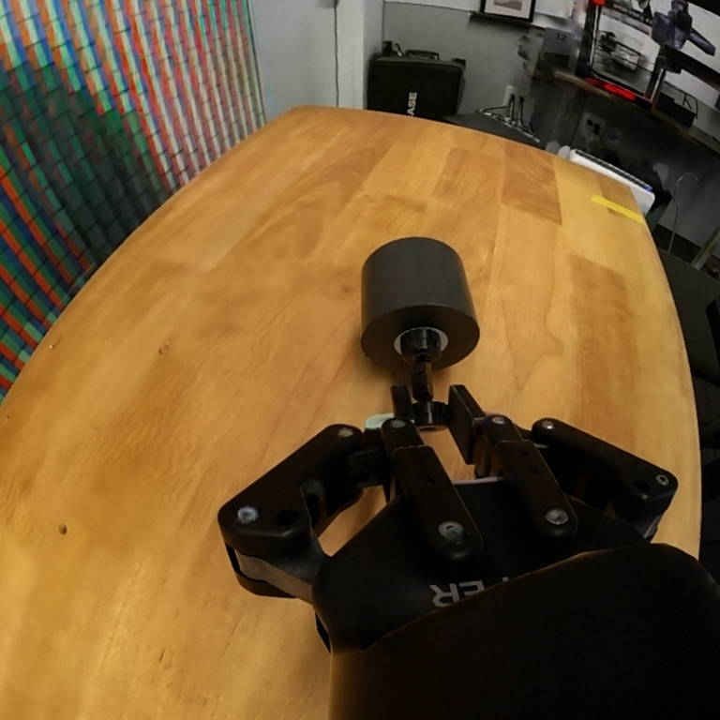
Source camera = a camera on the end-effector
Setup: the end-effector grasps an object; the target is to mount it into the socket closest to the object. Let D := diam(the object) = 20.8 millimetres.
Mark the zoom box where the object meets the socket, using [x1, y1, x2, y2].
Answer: [330, 280, 510, 460]
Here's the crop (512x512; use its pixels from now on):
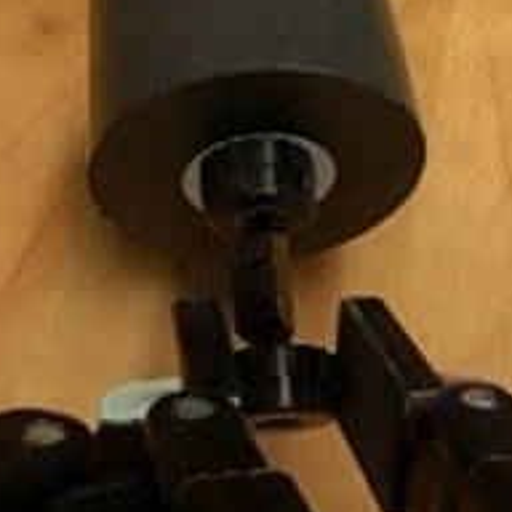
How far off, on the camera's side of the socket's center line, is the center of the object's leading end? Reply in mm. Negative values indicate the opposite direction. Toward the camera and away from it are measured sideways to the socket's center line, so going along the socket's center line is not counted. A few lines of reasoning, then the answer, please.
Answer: Leading end at (255, 161), socket at (259, 180)
Gap along the axis ≈ 1.9 mm
Pushed straight in, it lands at (254, 153)
Its miss has a component of 27.3 px toward the camera
Scale that way ≈ 3.07 px/mm
Offset = 27.3 / 3.07 = 8.9 mm
Answer: 8.9
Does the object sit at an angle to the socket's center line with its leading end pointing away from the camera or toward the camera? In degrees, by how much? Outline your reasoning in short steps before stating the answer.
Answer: Leading end at (255, 161)
30 mm back along its center line: (269, 318)
If it were straight, that would be at (270, 307)
The difference has a component of 12.2 px away from the camera
At about 2.67 px/mm, that's 12.2 / 2.67 = 4.6 mm
Its rear end leans asin(4.6 / 30) = 9° that way, so its leading end points toward the camera
Answer: 9° toward
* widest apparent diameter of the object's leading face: 113 px
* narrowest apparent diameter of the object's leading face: 51 px
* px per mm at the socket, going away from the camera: 3.0
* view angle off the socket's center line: 56°
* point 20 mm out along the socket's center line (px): (268, 271)
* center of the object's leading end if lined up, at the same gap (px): (260, 188)
